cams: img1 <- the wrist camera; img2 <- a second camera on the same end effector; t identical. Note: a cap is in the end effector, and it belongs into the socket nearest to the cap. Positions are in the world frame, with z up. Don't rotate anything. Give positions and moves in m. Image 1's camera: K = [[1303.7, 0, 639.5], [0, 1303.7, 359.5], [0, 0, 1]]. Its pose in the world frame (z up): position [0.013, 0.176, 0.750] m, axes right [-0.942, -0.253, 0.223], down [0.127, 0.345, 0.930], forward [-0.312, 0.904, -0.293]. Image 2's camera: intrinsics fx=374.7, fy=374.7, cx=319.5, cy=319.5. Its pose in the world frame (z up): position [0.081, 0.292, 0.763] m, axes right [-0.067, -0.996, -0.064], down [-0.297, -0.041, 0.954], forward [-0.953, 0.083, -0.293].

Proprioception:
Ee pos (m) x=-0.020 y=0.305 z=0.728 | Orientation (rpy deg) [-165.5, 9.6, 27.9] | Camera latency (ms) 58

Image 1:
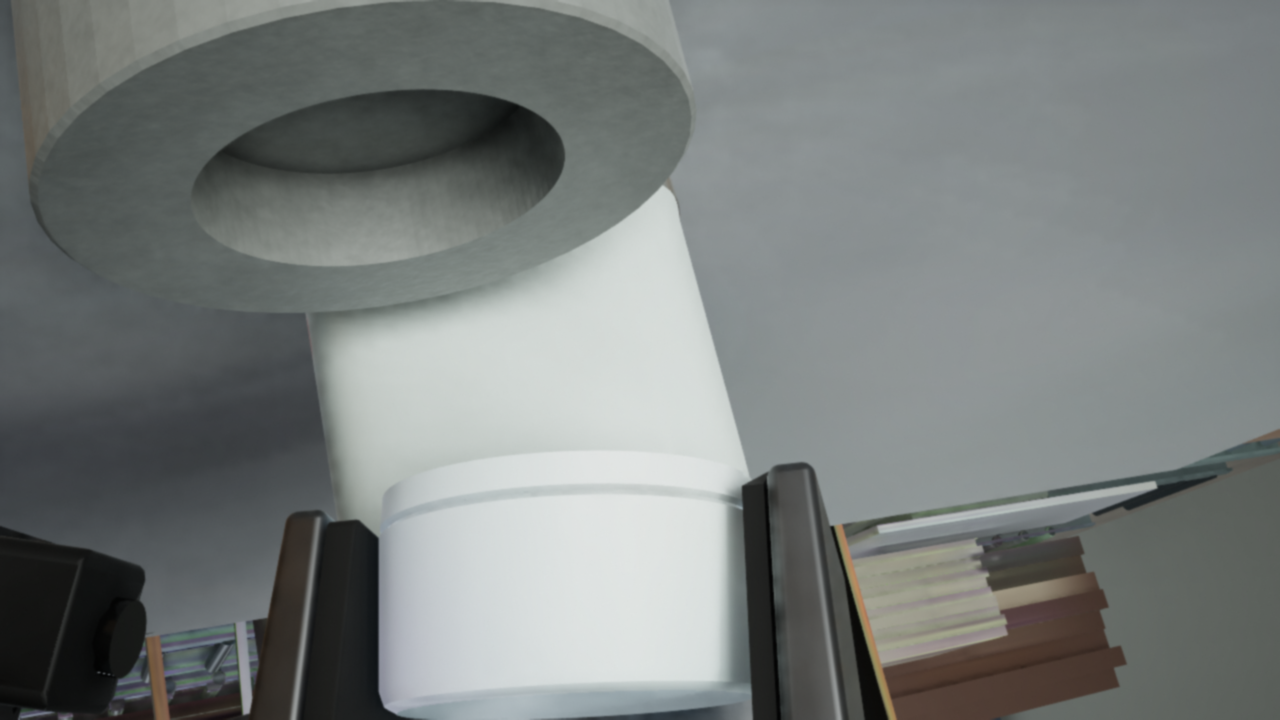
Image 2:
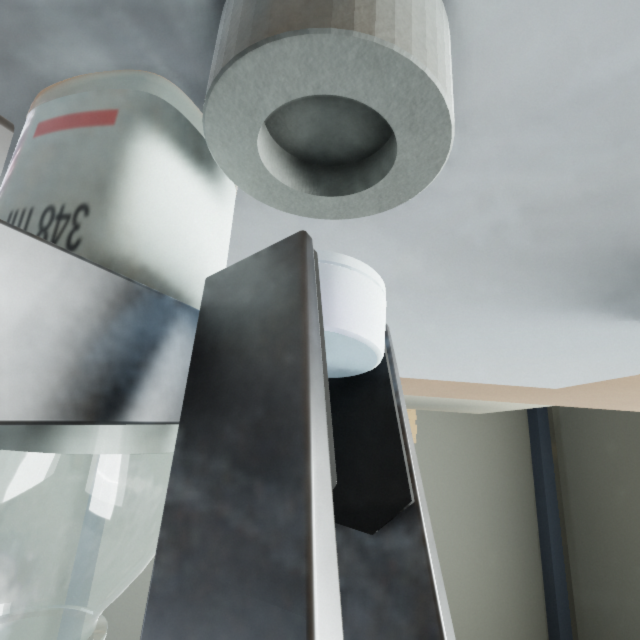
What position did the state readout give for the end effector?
x=-0.020 y=0.305 z=0.728
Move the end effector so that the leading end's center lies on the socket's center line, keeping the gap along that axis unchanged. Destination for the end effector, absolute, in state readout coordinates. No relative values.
x=-0.007 y=0.304 z=0.728
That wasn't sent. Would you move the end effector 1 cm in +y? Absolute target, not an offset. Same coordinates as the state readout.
x=-0.020 y=0.315 z=0.728
